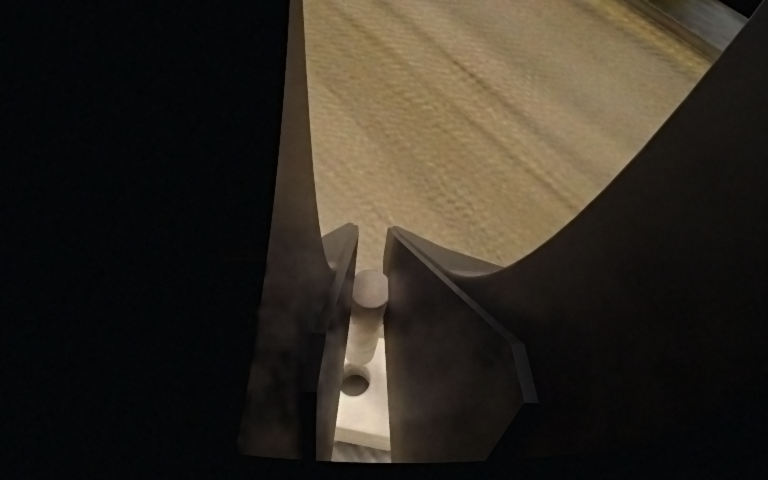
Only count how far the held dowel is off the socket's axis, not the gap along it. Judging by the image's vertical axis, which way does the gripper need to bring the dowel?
Down
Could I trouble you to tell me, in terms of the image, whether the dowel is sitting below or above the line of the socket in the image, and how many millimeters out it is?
Above, 5.4 mm
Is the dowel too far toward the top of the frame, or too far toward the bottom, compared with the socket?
Too far toward the top
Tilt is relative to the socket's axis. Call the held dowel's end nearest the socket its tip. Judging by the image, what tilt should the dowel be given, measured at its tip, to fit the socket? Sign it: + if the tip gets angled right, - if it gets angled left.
4°
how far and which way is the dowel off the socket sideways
1.8 mm right
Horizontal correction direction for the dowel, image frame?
left
